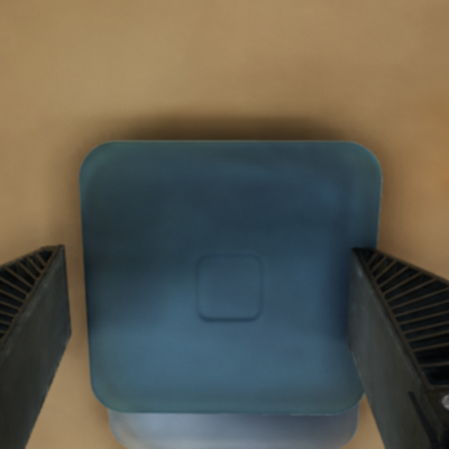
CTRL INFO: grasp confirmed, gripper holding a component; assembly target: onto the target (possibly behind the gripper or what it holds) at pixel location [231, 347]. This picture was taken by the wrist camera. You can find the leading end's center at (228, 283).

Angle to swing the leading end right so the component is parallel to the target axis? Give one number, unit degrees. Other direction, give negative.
+1

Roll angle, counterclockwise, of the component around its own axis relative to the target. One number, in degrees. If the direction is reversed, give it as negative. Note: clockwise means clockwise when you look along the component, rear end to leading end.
-1

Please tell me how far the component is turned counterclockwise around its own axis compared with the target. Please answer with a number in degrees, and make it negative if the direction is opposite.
-1

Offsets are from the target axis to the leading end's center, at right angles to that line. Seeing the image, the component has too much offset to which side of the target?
The left

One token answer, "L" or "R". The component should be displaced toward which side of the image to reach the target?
R

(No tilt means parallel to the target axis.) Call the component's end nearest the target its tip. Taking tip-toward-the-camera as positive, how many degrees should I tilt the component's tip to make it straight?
5 degrees

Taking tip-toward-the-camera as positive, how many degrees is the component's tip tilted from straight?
-5 degrees

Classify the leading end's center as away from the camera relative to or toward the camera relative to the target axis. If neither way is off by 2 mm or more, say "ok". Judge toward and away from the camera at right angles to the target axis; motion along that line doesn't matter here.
Toward

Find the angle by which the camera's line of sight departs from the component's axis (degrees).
21°

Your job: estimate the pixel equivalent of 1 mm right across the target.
3.6

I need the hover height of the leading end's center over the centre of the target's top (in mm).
6 mm

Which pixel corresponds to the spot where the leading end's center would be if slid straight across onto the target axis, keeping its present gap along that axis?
(231, 359)

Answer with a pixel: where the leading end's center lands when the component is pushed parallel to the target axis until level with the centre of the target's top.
(229, 274)
